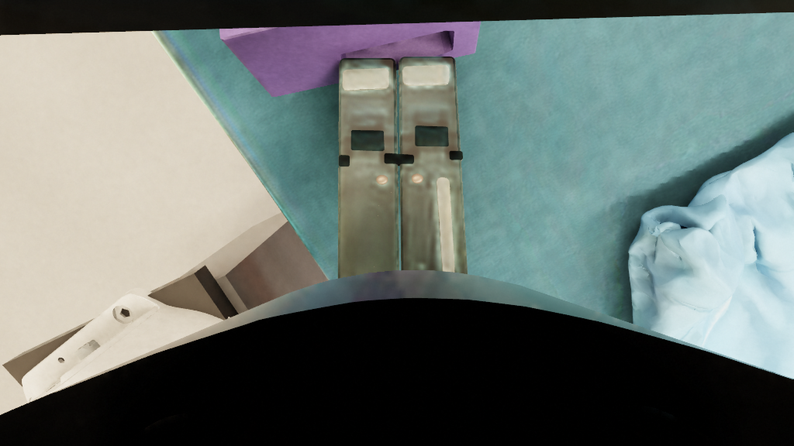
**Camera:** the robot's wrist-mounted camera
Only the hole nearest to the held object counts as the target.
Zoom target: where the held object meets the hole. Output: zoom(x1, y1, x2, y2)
zoom(270, 0, 600, 330)
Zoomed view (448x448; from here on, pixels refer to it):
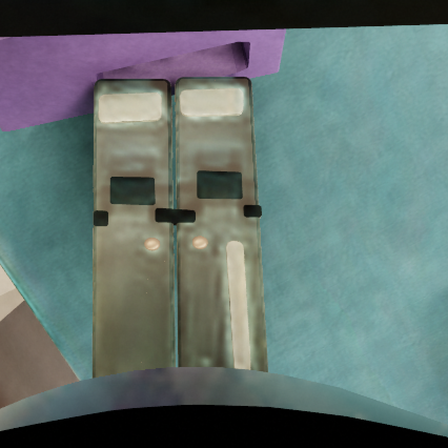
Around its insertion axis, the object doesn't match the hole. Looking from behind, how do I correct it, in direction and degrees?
Counter-clockwise by 5°
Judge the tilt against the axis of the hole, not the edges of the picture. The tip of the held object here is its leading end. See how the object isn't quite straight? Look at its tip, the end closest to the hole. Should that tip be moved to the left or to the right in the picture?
Left
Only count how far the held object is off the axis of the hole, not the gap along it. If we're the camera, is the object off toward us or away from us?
away from us
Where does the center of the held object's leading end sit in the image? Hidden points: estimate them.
[172, 87]
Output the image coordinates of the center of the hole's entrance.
[171, 72]
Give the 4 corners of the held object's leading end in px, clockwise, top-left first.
[94, 76], [250, 73], [244, 98], [101, 100]
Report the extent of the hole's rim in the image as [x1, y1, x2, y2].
[89, 38, 250, 102]
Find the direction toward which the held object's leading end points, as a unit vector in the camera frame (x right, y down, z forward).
[-0.01, -0.98, 0.17]
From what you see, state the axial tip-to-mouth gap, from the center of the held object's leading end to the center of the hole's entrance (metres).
0.0046
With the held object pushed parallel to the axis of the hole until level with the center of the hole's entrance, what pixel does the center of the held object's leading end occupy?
[170, 76]
